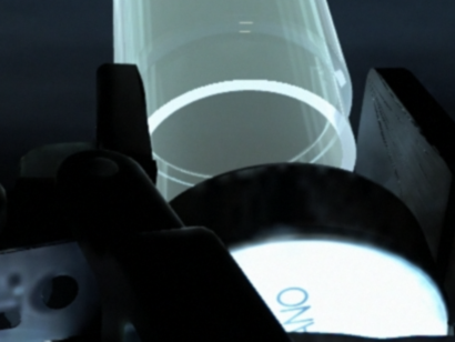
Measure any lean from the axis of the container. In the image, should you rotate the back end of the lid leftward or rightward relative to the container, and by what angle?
Leftward, 2°

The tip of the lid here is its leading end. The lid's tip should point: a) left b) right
b

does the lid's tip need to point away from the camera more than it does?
no

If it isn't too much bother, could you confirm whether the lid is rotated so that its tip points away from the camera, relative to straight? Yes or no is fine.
Yes

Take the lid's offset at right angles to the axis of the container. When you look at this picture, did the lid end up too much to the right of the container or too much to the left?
right

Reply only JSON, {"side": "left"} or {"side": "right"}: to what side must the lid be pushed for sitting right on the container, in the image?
{"side": "left"}

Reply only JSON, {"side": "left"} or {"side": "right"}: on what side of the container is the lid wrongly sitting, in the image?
{"side": "right"}
